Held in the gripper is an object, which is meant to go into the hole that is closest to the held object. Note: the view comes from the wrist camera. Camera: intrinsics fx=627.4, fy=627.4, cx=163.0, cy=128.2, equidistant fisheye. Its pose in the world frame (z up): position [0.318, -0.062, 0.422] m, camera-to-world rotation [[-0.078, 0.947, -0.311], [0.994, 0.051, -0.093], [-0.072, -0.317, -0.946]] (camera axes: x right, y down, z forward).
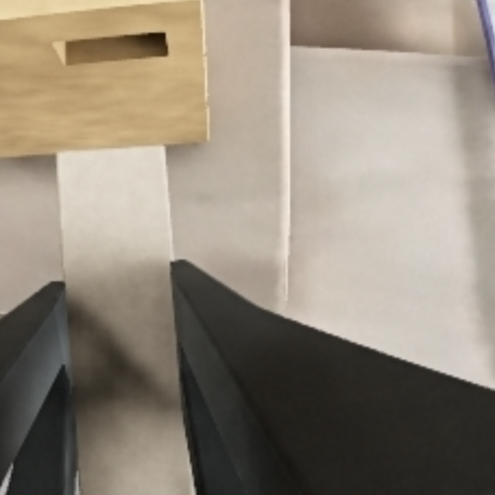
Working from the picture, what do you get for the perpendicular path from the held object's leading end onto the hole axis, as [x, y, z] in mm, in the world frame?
[-0.1, 0.8, 0.0]

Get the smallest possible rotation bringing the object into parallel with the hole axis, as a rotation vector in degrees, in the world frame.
[0, -3, -1]

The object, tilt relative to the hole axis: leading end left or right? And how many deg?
left, 1°

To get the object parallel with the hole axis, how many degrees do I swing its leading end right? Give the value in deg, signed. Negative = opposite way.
1

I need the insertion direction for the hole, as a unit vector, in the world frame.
[-0.99, -0.13, 0.00]

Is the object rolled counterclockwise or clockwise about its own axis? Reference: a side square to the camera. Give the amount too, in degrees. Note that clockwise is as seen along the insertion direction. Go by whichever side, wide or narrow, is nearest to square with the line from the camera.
counterclockwise, 1°

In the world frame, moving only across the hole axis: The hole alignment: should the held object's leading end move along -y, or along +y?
+y

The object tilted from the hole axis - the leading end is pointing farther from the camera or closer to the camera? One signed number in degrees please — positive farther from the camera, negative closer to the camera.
-2

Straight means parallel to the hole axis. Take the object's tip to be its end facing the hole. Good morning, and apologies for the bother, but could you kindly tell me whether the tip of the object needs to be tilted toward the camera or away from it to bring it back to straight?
Away

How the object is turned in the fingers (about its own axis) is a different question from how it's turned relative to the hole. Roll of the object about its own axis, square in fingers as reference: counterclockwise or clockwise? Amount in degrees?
clockwise, 1°

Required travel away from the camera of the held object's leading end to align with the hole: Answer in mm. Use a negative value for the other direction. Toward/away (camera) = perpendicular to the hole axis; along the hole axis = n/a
-0.2

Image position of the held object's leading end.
(110, 153)

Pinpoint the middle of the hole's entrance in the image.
(112, 49)

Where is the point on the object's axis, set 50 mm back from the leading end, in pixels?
(132, 449)

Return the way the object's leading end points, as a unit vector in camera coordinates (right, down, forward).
[-0.08, -0.96, 0.28]

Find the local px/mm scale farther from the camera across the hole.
2.4

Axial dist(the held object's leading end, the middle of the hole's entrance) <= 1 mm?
no

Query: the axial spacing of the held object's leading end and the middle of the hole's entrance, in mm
19.7 mm

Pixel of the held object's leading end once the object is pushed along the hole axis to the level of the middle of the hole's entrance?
(107, 49)

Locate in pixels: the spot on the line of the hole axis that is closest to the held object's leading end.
(115, 153)

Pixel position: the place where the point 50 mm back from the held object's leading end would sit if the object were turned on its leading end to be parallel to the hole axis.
(124, 452)
